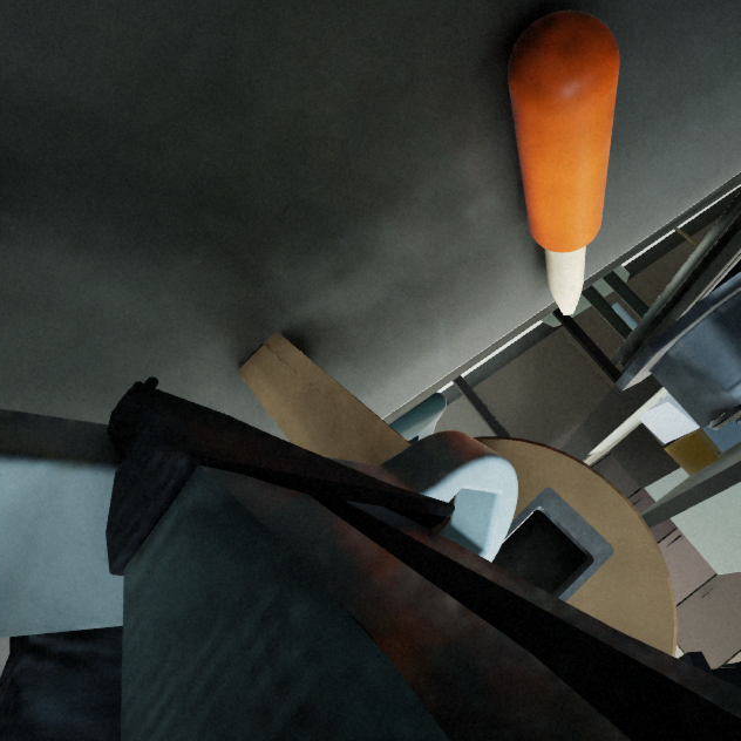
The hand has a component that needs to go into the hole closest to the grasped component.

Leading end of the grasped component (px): [481, 533]
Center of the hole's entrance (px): [494, 604]
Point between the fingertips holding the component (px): [109, 496]
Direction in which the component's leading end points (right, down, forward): [0.62, 0.20, 0.76]
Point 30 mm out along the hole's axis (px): [488, 621]
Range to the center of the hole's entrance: 14.9 cm
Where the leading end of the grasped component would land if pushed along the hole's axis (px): [482, 533]
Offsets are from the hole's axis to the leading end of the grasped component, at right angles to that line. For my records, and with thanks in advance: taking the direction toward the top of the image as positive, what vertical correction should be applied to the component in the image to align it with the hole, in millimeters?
-14 mm
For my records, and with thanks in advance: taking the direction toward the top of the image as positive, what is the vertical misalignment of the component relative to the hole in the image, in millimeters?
+14 mm
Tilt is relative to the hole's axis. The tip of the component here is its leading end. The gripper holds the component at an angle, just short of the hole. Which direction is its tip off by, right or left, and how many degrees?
Right, 26 degrees
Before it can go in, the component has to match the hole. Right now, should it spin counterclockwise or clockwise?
clockwise
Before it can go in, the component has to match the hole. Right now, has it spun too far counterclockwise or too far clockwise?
counterclockwise
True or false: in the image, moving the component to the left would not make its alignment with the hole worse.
False
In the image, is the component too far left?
Yes
